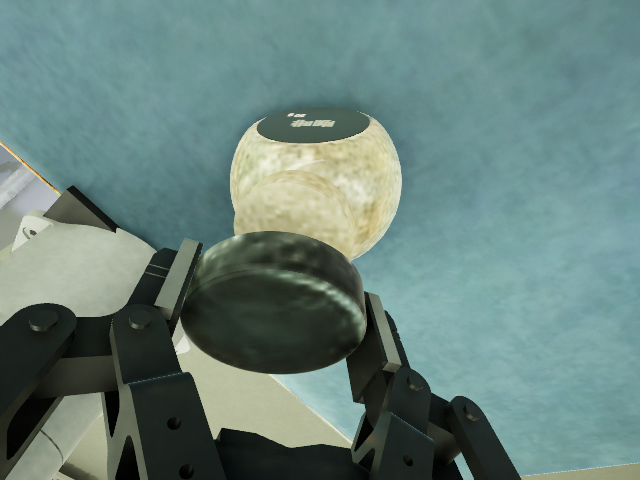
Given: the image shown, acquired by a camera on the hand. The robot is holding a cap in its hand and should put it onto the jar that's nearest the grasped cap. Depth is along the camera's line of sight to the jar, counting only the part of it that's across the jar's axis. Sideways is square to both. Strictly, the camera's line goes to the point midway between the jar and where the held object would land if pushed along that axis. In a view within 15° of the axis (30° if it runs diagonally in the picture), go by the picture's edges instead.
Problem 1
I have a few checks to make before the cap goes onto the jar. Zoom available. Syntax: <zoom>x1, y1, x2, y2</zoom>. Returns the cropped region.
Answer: <zoom>160, 110, 480, 430</zoom>
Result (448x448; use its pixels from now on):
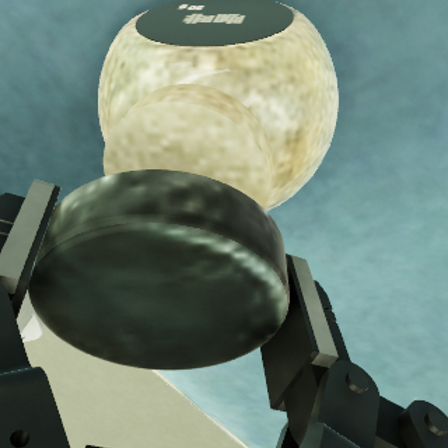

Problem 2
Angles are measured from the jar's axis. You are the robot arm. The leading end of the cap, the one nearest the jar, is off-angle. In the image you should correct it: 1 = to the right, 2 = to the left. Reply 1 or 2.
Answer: 1

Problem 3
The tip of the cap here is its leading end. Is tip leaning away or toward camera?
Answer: toward

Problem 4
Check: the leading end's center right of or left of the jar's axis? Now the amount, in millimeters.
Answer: Right, 4 mm

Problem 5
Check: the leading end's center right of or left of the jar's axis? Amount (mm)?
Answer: Right, 4 mm

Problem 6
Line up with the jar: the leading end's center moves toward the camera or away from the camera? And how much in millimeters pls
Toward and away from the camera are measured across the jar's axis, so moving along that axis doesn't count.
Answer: Toward, 3 mm

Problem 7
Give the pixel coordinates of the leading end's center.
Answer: [165, 257]

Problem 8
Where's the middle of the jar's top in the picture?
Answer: [184, 179]

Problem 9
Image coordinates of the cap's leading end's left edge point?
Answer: [44, 230]

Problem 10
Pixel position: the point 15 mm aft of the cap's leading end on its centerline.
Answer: [160, 304]

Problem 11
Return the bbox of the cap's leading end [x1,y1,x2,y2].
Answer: [44, 169, 284, 322]

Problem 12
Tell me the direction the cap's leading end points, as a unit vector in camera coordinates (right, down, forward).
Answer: [0.00, -0.68, 0.73]

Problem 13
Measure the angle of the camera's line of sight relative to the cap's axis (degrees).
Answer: 52°

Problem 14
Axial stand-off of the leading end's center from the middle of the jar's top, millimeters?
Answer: 31 mm

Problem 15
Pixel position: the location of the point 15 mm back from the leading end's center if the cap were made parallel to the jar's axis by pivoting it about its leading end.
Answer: [148, 298]

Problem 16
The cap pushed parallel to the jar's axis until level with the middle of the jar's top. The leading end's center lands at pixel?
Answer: [192, 191]
